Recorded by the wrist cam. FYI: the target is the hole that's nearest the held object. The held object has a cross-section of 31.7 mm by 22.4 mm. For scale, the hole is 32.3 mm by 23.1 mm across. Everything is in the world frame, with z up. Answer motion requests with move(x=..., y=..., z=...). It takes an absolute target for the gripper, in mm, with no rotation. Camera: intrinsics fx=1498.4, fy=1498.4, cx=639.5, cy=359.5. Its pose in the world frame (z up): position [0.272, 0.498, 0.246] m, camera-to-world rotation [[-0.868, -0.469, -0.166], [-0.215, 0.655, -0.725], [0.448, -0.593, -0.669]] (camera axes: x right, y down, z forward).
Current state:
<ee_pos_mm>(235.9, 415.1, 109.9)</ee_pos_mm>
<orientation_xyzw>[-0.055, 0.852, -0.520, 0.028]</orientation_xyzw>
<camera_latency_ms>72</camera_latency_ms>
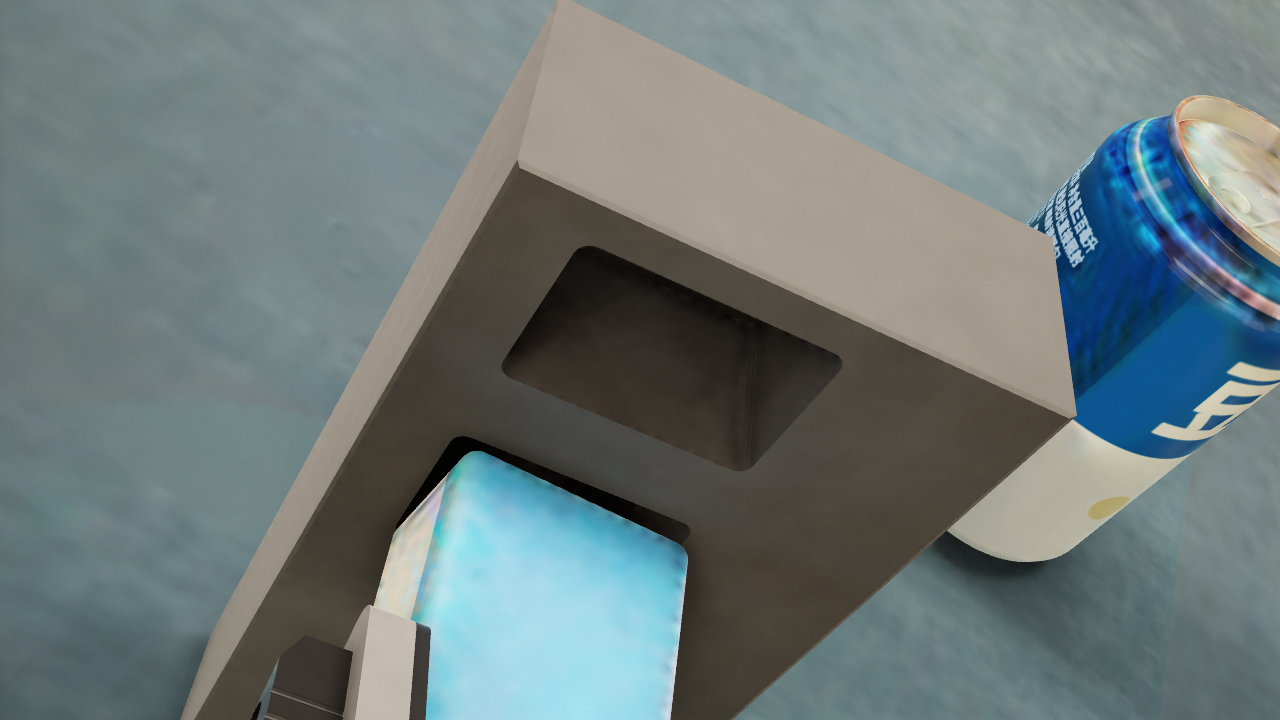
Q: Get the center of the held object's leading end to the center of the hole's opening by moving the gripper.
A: move(x=236.2, y=414.2, z=109.7)
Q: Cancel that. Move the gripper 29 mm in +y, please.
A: move(x=235.9, y=444.1, z=109.9)
